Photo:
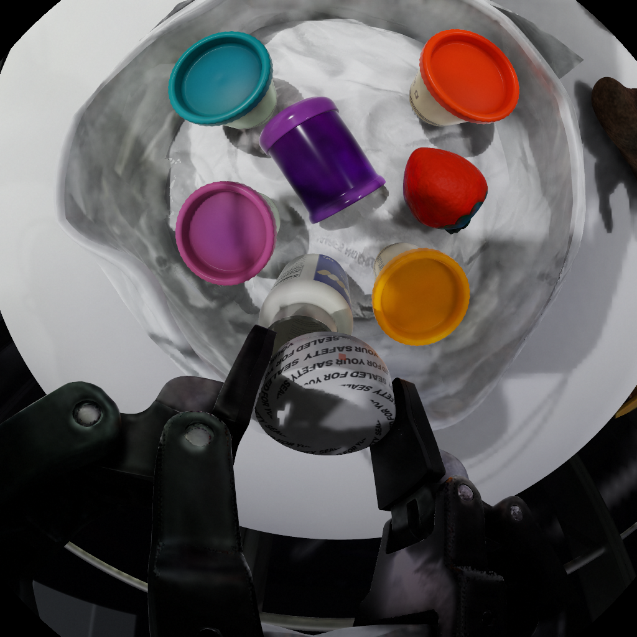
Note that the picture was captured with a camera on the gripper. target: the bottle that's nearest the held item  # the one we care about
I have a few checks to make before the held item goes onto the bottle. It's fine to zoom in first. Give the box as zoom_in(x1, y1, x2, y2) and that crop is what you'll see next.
zoom_in(230, 240, 460, 470)
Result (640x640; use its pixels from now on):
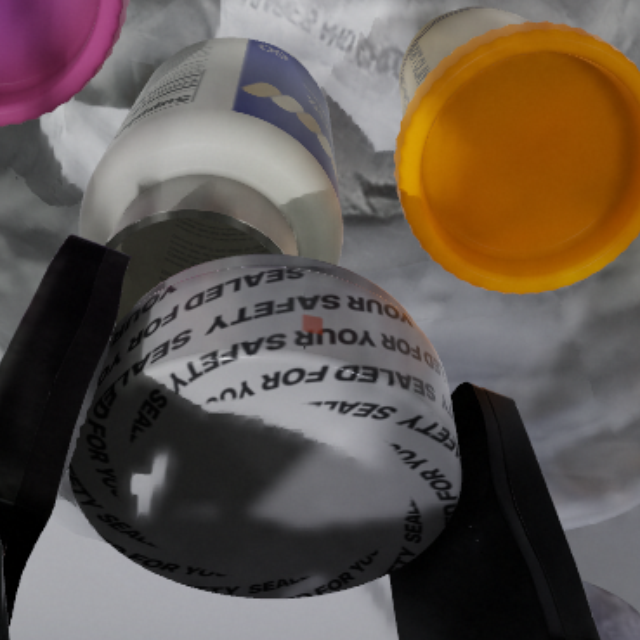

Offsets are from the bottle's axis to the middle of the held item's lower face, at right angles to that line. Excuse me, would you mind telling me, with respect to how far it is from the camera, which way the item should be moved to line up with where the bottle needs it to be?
Farther from the camera

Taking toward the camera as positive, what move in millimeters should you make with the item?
-8.6 mm

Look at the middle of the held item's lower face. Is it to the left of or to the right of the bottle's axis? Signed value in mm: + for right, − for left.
11.0

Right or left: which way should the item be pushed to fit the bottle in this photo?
It should be pushed to the left.

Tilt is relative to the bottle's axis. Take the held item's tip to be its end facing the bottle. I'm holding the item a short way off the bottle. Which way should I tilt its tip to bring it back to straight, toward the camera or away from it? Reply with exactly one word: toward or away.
away

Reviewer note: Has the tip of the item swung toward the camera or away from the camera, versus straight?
The tip has swung 5° toward the camera.

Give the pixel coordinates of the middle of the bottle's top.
(194, 309)

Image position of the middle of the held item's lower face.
(270, 383)

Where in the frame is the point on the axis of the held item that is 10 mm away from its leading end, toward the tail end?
(266, 448)

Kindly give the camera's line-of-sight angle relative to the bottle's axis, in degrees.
34°

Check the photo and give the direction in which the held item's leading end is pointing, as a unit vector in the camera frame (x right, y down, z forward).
[0.06, -0.52, 0.85]

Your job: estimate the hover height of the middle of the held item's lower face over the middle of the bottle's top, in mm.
26.4 mm

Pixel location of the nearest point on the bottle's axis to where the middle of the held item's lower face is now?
(171, 426)

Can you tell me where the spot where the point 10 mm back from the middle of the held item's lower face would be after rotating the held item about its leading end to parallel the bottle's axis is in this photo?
(267, 442)

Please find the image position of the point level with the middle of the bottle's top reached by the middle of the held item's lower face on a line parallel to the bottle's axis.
(275, 269)

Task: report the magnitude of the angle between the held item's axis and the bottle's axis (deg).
5°
